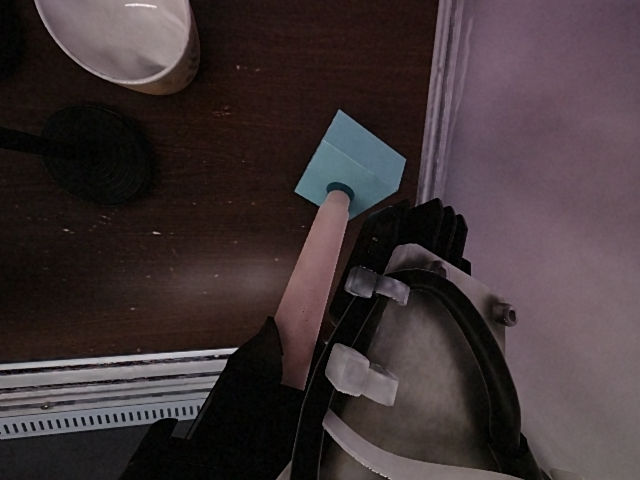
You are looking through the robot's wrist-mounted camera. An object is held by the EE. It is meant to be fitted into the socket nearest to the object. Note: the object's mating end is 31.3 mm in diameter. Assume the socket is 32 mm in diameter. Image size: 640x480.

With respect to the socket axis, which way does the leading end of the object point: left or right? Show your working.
Leading end at [338, 198]
50 mm back along its center line: [326, 235]
If it were straight, that would be at [322, 238]
The difference has a component of 2.6 px right
At about 1.04 px/mm, that's 2.6 / 1.04 = 2.5 mm
Its back end leans asin(2.5 / 50) = 3° that way, so its leading end points left
Answer: Left
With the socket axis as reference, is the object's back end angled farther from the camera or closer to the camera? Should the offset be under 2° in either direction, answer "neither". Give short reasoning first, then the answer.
If it were straight, the object would be seen about 56° from end-on
It's seen about 46° from end-on
Its back end leans 56 - 46 = 10° closer to the camera, so its leading end points farther from the camera
Answer: Closer
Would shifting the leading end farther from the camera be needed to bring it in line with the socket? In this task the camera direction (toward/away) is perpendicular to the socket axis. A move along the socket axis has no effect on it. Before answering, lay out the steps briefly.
Leading end at [338, 198], socket at [340, 192]
Gap along the axis ≈ 5.1 mm
Pushed straight in, it lands at [340, 194]
Its miss has a component of 1.9 px farther from the camera
Scale that way ≈ 0.56 px/mm
Offset = 1.9 / 0.56 = 3.4 mm
Answer: No
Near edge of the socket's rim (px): [343, 183]
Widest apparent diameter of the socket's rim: 30 px
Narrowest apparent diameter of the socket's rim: 18 px
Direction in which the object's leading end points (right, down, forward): [0.28, -0.81, 0.51]
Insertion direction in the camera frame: [0.36, -0.86, 0.36]
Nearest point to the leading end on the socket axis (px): [338, 196]
